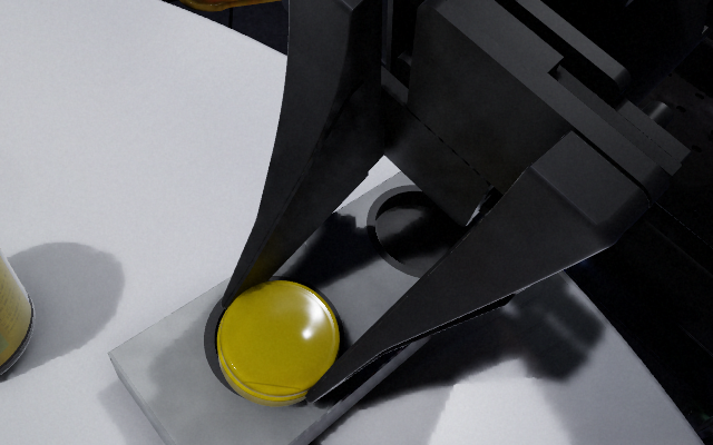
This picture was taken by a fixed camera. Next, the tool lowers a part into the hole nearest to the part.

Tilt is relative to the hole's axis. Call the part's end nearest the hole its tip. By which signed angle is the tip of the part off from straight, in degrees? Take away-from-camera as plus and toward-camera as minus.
+6.9°

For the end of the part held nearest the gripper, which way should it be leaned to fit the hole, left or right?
left

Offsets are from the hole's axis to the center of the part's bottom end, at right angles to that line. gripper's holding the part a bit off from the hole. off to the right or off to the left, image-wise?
to the right

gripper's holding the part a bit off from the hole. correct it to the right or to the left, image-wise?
to the left

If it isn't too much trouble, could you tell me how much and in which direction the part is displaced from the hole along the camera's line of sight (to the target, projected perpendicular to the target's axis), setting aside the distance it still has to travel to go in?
6.8 mm toward the camera

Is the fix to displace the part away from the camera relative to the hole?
Yes

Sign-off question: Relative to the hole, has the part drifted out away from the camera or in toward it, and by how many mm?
In toward the camera, 6.8 mm
